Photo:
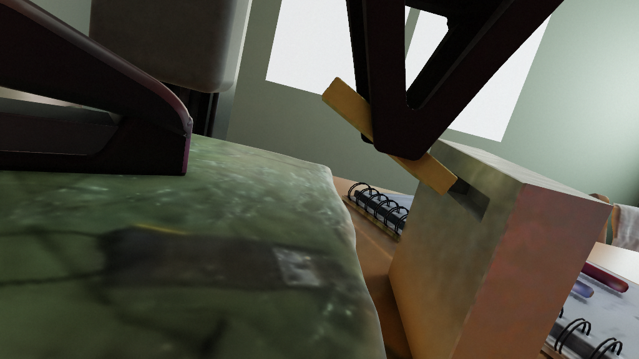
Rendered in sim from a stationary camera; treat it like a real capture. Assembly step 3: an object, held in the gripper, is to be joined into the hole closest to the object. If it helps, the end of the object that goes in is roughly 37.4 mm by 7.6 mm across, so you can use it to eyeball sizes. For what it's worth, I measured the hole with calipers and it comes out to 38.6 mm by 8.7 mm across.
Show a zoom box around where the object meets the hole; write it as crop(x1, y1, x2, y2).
crop(280, 39, 600, 359)
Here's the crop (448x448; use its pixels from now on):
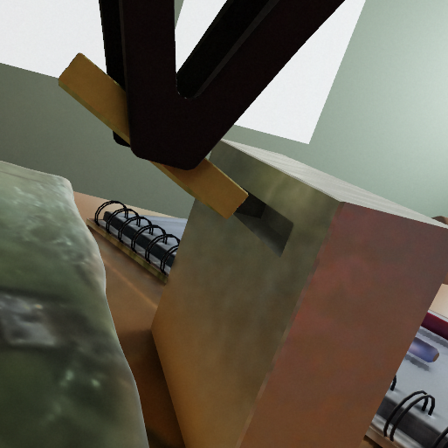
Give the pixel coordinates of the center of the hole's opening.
(257, 216)
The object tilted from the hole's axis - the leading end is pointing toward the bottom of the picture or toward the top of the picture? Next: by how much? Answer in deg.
Down, 24 deg
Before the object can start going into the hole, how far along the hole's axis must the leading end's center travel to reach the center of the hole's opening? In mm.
13 mm
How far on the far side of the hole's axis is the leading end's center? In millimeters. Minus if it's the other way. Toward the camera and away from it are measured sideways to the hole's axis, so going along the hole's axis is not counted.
0
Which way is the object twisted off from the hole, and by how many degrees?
Counterclockwise, 5°
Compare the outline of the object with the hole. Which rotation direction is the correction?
Clockwise
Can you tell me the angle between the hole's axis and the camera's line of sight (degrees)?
66 deg
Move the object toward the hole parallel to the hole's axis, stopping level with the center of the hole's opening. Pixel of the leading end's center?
(260, 206)
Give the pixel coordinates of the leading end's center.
(215, 194)
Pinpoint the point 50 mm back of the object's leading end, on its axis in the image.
(69, 72)
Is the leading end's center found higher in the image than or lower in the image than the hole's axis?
Higher
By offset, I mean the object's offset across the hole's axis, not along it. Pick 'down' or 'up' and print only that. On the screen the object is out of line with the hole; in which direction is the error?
up
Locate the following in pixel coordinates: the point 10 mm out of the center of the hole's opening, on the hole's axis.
(221, 206)
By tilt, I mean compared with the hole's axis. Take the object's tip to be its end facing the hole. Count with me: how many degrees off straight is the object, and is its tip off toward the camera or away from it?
3 degrees, away from the camera.
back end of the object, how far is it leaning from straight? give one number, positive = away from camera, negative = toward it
-3°
